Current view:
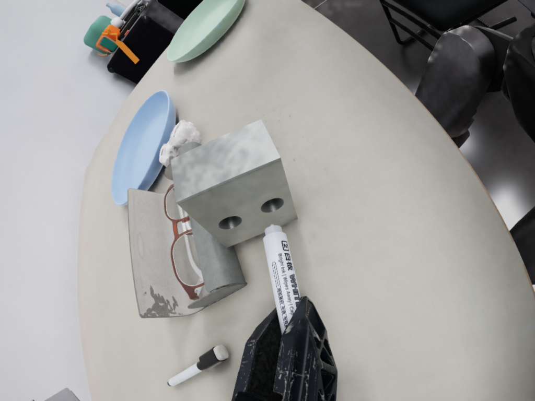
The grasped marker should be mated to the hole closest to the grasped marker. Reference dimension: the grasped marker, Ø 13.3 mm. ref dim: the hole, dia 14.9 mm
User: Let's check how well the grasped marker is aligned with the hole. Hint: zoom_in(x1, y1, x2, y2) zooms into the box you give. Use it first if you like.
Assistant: zoom_in(220, 170, 350, 300)
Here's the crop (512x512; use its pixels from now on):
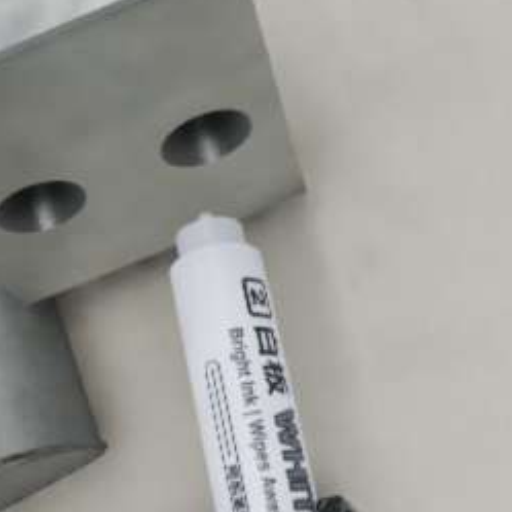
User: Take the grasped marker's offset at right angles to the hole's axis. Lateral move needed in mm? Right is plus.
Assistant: 4.4 mm
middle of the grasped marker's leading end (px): (204,213)
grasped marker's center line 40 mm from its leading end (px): (260,475)
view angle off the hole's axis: 60.4°
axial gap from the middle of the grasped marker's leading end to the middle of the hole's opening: 11.5 mm
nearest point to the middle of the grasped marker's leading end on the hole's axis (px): (232,202)
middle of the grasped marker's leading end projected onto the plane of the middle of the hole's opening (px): (180,150)
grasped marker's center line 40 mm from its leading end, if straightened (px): (301,463)
